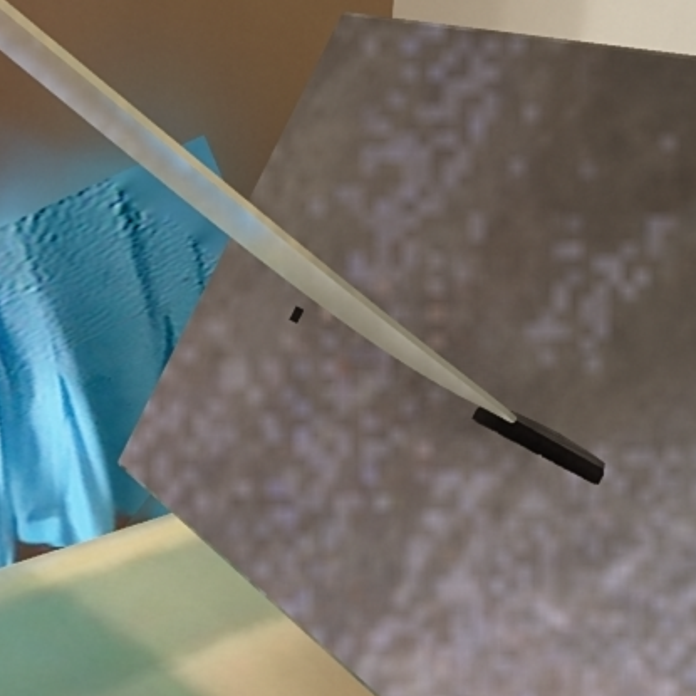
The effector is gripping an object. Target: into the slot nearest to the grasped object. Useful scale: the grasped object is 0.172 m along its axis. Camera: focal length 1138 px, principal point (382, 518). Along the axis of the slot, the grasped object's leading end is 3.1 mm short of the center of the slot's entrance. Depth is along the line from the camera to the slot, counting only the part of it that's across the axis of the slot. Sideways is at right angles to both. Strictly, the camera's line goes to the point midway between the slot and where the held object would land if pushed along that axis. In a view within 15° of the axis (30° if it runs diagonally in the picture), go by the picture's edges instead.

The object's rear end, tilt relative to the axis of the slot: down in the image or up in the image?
up

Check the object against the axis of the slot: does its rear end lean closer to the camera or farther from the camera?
closer

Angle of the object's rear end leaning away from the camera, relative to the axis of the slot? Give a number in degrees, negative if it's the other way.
-4

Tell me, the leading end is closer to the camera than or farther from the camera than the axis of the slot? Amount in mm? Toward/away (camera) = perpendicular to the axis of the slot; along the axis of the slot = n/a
3.7 mm farther

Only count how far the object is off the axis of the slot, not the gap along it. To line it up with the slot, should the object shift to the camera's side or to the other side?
the camera's side

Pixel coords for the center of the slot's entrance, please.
(537, 438)

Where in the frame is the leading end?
(490, 409)

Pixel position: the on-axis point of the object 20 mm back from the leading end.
(343, 306)

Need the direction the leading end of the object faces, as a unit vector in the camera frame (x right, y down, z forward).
[0.61, 0.31, 0.73]

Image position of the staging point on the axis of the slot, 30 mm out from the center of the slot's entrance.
(278, 294)

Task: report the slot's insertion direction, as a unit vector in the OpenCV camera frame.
[0.68, 0.28, 0.68]

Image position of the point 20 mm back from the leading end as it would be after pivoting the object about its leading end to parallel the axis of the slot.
(325, 317)

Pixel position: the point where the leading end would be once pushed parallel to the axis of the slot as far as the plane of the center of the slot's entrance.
(511, 420)
